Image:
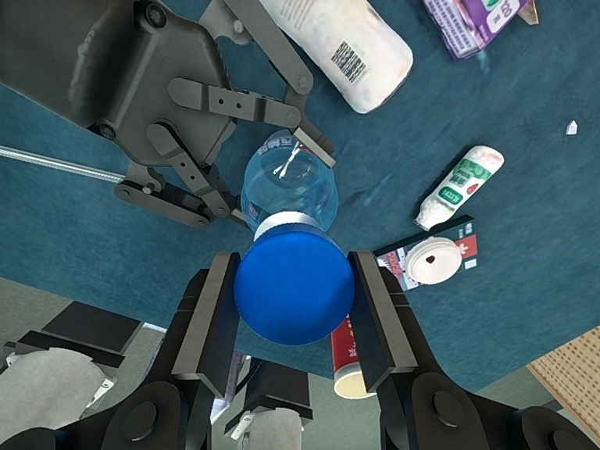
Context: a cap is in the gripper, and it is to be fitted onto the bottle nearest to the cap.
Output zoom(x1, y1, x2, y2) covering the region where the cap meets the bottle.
zoom(180, 130, 380, 330)
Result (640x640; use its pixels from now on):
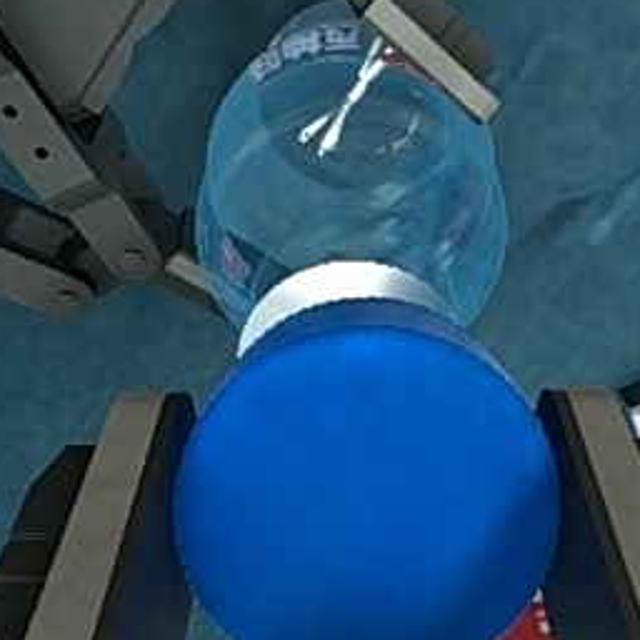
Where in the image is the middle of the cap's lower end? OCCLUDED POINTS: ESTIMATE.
[366, 448]
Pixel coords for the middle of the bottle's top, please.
[353, 365]
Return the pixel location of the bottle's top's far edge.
[355, 455]
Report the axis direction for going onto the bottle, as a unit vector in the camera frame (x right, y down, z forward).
[-0.04, -0.47, 0.88]
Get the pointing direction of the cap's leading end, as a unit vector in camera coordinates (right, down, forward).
[-0.05, -0.16, 0.99]
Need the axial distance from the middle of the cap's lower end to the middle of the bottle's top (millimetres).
14.5
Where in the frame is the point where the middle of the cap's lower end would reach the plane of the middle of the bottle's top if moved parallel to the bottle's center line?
[364, 384]
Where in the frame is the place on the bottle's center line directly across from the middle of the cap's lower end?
[354, 428]
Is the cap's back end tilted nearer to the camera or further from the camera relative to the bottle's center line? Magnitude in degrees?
19° nearer
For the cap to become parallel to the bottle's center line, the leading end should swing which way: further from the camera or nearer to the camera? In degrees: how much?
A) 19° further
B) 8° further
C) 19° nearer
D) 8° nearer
C
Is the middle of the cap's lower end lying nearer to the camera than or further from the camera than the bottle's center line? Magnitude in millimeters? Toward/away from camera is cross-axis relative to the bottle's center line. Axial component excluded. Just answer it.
3.4 mm further
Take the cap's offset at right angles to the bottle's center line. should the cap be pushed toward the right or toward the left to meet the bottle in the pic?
toward the left
